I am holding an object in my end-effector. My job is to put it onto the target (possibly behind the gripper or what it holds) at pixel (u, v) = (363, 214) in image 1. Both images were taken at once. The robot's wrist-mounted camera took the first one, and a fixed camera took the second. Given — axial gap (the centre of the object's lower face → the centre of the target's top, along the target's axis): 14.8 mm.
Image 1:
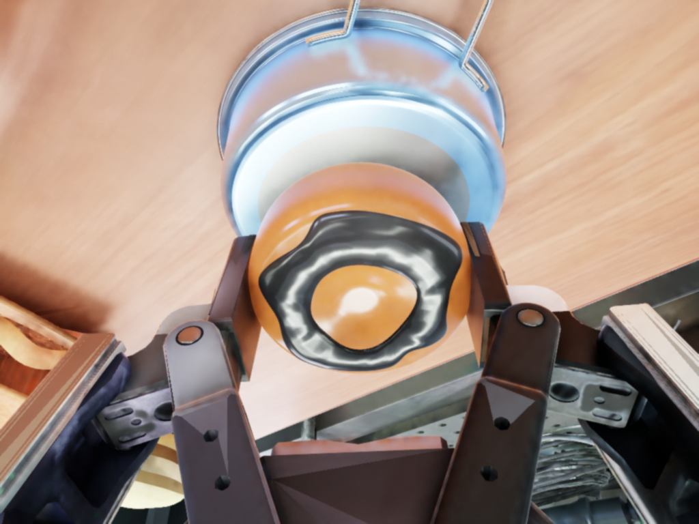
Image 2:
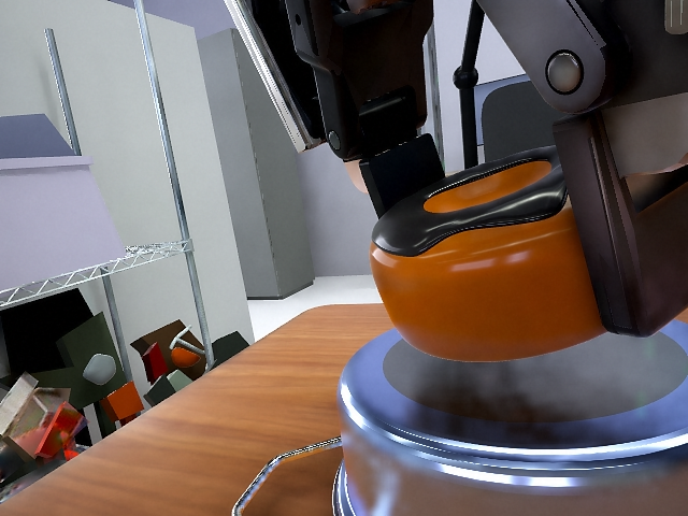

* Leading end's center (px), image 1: (359, 250)
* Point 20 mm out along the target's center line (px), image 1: (365, 263)
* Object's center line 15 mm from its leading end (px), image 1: (360, 282)
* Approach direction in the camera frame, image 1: [-0.01, -0.77, 0.63]
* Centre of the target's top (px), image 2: (520, 351)
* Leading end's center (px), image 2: (520, 291)
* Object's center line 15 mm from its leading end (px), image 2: (501, 232)
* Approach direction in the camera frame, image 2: [0.15, 0.97, 0.17]
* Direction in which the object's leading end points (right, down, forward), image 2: [0.37, 0.89, 0.27]
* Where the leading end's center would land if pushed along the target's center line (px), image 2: (525, 352)
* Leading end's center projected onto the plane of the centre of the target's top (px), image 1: (358, 215)

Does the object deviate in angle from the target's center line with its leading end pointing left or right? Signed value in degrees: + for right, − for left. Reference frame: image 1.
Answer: +1

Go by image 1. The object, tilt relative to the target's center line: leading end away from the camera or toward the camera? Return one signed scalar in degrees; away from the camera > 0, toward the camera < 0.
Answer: +15

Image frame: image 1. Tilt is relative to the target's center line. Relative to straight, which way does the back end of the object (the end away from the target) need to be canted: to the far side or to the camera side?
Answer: Far side

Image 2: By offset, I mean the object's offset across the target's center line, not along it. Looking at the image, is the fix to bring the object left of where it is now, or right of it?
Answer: The fix is to bring it left.

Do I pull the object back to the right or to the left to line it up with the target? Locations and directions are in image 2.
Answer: left
